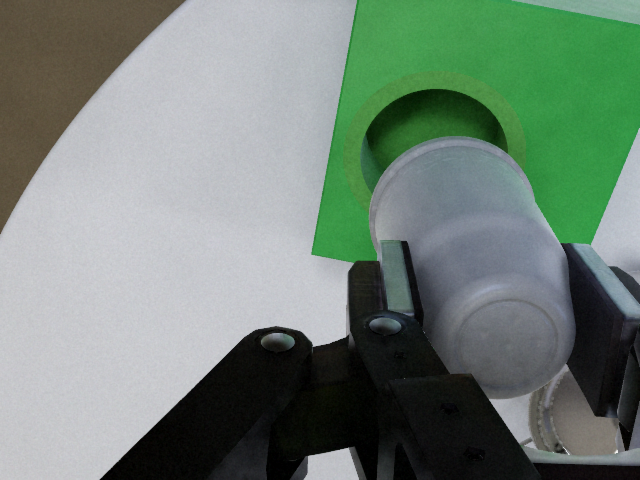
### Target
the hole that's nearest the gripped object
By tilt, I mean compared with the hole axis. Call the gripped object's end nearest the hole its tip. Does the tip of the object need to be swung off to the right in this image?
Yes.
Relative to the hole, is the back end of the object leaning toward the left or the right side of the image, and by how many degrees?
Toward the right side, 6.5 degrees
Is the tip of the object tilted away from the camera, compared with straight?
Yes
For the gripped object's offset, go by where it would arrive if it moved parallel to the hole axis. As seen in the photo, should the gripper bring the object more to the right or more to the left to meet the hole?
It should bring it more to the left.
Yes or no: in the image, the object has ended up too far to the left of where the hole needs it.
No
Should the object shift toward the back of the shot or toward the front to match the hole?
Toward the front
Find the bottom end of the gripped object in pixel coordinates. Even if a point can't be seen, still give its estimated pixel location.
(449, 214)
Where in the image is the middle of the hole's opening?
(433, 159)
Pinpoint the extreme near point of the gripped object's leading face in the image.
(442, 135)
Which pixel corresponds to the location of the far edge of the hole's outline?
(438, 223)
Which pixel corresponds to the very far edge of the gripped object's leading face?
(456, 286)
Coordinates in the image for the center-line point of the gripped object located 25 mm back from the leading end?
(464, 249)
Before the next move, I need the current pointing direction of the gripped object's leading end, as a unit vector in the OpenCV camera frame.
[0.01, -0.38, 0.92]
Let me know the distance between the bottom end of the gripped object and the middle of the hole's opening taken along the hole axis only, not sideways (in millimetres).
33.8
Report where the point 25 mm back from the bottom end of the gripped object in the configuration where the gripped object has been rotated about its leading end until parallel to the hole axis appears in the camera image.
(454, 261)
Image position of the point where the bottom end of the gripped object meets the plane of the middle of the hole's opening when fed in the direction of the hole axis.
(445, 164)
